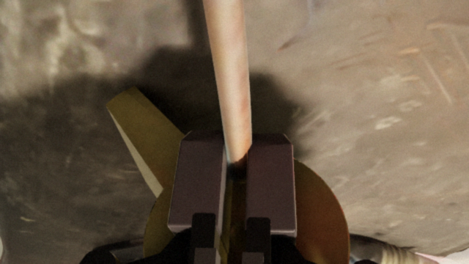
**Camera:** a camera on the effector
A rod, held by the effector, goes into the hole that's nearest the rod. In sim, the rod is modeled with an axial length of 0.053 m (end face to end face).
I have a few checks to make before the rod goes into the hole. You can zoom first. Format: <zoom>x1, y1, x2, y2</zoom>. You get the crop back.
<zoom>160, 74, 350, 264</zoom>
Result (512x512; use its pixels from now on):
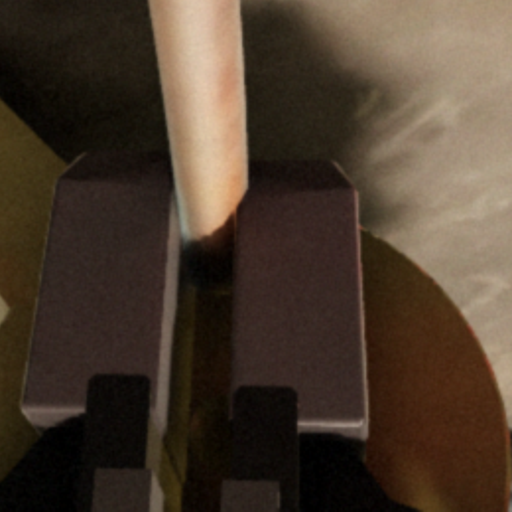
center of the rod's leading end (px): [218, 279]
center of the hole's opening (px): [229, 433]
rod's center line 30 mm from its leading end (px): [193, 37]
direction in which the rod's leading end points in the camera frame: [0.06, 0.55, 0.83]
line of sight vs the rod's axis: 28°
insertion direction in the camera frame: [0.06, 0.54, 0.84]
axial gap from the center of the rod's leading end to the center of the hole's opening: 13.6 mm
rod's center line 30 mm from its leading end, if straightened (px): [192, 43]
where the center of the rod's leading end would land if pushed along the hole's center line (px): [226, 348]
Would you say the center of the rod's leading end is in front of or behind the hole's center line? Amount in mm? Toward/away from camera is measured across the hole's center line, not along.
behind, 7.7 mm
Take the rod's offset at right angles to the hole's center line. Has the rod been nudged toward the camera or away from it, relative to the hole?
Away from it
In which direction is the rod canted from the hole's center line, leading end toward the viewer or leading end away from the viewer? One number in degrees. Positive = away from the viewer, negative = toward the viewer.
-1
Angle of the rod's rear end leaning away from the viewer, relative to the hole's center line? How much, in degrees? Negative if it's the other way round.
+1
